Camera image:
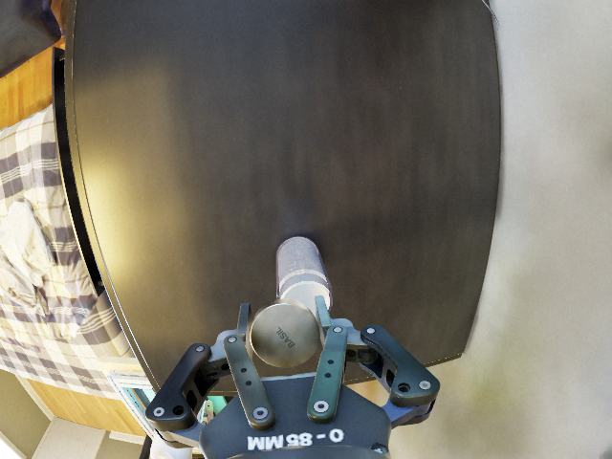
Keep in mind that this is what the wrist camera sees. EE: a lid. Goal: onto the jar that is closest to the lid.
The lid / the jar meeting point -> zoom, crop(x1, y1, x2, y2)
crop(200, 250, 370, 420)
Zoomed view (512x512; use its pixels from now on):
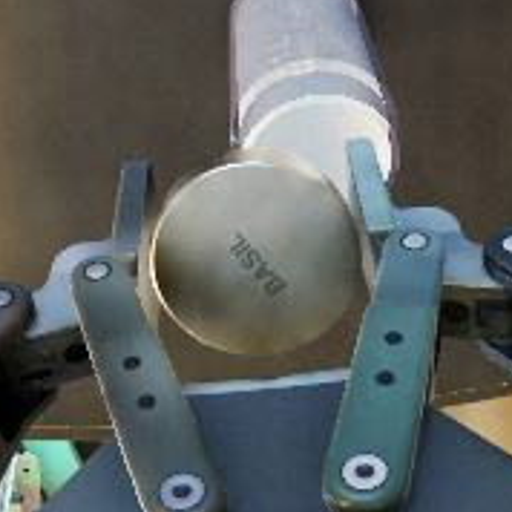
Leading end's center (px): (254, 242)
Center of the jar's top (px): (315, 137)
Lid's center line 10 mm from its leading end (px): (255, 257)
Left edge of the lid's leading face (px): (156, 251)
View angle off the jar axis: 33°
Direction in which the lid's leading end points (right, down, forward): [-0.07, 0.01, 1.00]
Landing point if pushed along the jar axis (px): (250, 155)
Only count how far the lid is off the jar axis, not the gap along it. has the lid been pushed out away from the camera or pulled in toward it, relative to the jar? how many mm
pushed out away from the camera, 3.1 mm
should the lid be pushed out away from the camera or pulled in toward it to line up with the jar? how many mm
pulled in toward the camera, 3.1 mm
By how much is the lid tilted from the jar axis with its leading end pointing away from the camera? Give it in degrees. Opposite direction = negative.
20
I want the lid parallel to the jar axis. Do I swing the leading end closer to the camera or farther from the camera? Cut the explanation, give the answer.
Closer
